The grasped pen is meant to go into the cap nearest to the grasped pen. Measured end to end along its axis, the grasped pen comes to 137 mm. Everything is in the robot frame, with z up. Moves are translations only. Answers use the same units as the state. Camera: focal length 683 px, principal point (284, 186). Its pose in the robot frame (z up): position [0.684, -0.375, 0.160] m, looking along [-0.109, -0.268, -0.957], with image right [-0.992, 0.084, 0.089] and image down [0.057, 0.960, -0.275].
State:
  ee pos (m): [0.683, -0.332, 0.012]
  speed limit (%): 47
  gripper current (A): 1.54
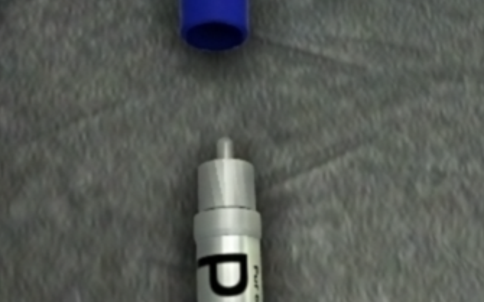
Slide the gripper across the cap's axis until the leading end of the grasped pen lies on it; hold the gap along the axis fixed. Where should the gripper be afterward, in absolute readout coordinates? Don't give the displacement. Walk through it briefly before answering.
Now at [0.683, -0.332, 0.012]
Move by [0.002, 0.000, 0.000]
x: 0.683 + 0.002 = 0.685
y: -0.332 + 0.000 = -0.332
z: 0.012 + 0.000 = 0.012
So: [0.685, -0.332, 0.012]
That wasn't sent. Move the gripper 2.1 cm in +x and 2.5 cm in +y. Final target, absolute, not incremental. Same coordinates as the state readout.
[0.704, -0.307, 0.012]
